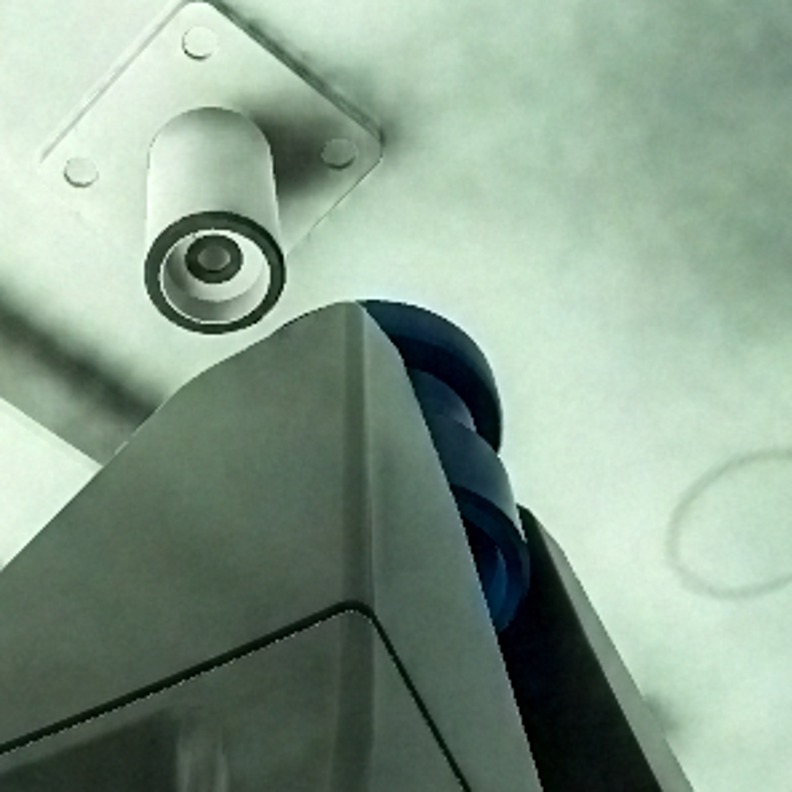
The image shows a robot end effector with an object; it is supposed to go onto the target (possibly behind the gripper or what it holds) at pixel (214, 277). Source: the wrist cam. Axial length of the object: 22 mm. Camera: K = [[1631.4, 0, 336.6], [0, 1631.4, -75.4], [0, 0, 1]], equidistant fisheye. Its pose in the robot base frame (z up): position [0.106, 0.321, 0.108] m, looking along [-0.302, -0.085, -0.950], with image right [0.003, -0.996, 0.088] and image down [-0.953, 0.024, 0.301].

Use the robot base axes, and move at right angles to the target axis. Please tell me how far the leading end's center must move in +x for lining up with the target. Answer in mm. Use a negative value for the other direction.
3.1
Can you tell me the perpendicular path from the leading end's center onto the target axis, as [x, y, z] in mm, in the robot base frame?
[3.1, 7.9, 0.0]
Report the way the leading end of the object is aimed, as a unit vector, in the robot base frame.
[0.02, -0.02, -1.00]
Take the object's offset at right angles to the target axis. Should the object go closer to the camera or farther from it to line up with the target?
Closer
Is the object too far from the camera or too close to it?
Too far from the camera, by 3.8 mm.
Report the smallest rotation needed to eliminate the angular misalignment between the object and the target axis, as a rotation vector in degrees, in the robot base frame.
[1, 1, 0]
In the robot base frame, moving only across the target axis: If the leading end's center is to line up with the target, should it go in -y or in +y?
+y
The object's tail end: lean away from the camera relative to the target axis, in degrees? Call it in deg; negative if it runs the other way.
1
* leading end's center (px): (363, 406)
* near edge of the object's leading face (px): (353, 294)
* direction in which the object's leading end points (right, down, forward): [-0.07, -0.32, 0.94]
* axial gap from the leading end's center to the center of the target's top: 9.5 mm
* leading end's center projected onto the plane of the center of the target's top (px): (347, 317)
